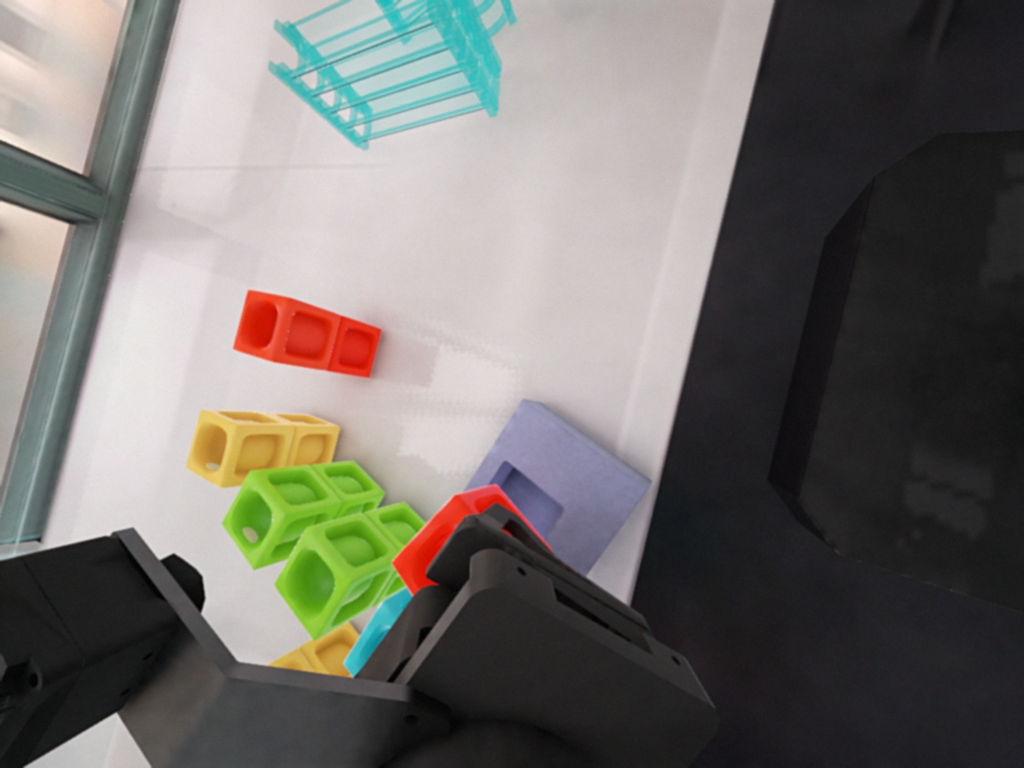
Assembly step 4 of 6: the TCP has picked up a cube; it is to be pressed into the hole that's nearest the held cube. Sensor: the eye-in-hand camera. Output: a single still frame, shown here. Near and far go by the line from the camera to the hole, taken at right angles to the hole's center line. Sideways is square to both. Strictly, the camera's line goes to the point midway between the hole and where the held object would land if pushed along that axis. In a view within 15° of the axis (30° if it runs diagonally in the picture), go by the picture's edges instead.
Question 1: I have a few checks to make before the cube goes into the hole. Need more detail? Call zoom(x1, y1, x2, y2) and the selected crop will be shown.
zoom(400, 420, 660, 680)
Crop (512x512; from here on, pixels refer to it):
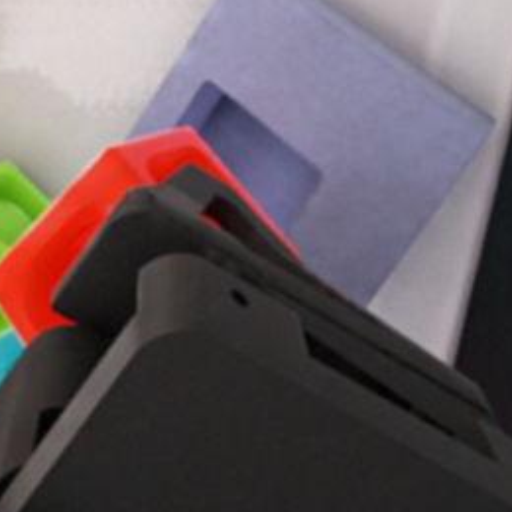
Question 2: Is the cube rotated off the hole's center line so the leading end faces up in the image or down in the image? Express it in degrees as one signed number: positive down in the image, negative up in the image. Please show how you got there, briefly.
Leading end at (187, 246)
10 mm back along its center line: (171, 256)
If it were straight, that would be at (170, 257)
The difference has a component of 0.2 px up in the image
At about 4.3 px/mm, that's 0.2 / 4.3 = 0.0 mm
Its back end leans asin(0.0 / 10) = 0° that way
So: 0
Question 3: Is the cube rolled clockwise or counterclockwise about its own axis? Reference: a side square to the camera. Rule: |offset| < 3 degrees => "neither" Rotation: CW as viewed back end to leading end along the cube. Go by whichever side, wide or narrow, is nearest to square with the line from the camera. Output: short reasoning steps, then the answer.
Across its leading end, its midline runs from (135, 179) to (244, 318)
Square to the camera, that would run from (146, 169) to (231, 328)
So it's rolled about 11° counterclockwise
So: Counterclockwise
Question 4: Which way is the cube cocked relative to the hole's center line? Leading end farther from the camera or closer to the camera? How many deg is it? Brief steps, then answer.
If it were straight, the cube would be seen about 29° from end-on
It's seen about 27° from end-on
Its back end leans 29 - 27 = 2° closer to the camera, so its leading end points farther from the camera
So: 2 degrees farther
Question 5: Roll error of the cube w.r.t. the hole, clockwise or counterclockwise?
Clockwise
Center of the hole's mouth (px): (222, 184)
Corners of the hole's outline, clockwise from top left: (206, 76), (325, 173), (240, 297), (130, 193)
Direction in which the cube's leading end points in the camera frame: [0.35, 0.13, 0.93]
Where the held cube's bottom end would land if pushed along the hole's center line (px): (237, 214)
